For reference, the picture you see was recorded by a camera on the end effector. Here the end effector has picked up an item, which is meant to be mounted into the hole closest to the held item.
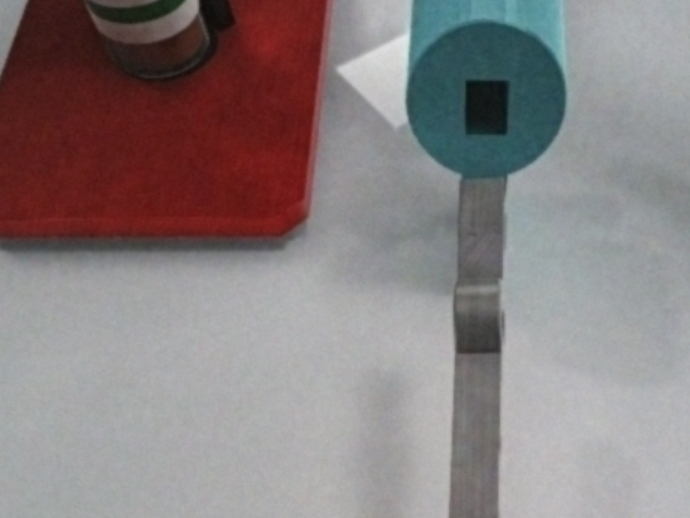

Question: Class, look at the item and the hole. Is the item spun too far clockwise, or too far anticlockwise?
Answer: anticlockwise

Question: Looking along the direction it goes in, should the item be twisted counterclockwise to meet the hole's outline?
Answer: No.

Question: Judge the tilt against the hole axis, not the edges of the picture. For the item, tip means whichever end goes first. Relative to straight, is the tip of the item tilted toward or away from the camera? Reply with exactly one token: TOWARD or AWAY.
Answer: TOWARD

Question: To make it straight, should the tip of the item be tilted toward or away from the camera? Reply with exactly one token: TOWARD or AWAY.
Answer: AWAY
